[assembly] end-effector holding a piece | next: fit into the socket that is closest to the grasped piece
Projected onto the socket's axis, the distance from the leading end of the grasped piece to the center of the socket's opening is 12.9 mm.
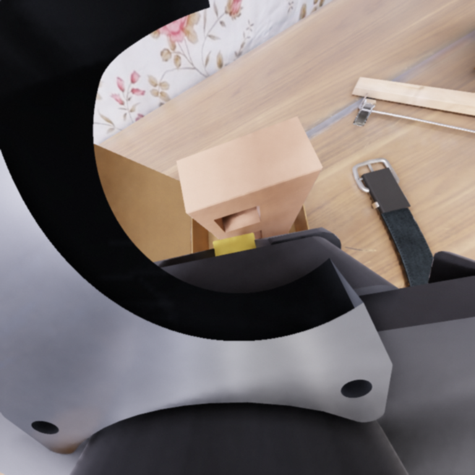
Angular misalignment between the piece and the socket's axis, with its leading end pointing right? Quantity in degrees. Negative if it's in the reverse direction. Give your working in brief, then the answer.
Leading end at [235, 240]
10 mm back along its center line: [237, 252]
If it were straight, that would be at [238, 252]
The difference has a component of 0.9 px left
At about 1.3 px/mm, that's 0.9 / 1.3 = 0.7 mm
Its tail end leans asin(0.7 / 10) = 4° that way, so its leading end points right
Answer: 4
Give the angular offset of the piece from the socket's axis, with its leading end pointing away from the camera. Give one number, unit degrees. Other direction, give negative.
-4
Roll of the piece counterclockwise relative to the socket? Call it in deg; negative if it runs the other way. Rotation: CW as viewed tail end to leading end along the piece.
-3
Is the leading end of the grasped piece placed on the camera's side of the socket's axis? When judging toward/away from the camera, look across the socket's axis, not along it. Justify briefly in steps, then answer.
Leading end at [235, 240], socket at [239, 221]
Gap along the axis ≈ 12.9 mm
Pushed straight in, it lands at [231, 225]
Its miss has a component of 2.0 px away from the camera
Scale that way ≈ 0.46 px/mm
Offset = 2.0 / 0.46 = 4.3 mm
Answer: no
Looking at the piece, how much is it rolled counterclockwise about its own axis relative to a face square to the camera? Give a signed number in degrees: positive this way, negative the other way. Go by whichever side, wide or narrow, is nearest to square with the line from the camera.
5
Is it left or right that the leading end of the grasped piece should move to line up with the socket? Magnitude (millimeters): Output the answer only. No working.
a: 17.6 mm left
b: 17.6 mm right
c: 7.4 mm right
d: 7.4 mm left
c
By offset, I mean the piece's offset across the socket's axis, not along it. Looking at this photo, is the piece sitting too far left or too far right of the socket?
It's sitting too far left.
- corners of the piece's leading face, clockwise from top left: [212, 241], [253, 232], [254, 239], [221, 246]
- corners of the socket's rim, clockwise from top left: [213, 220], [259, 205], [260, 221], [225, 232]
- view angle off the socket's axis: 68 degrees
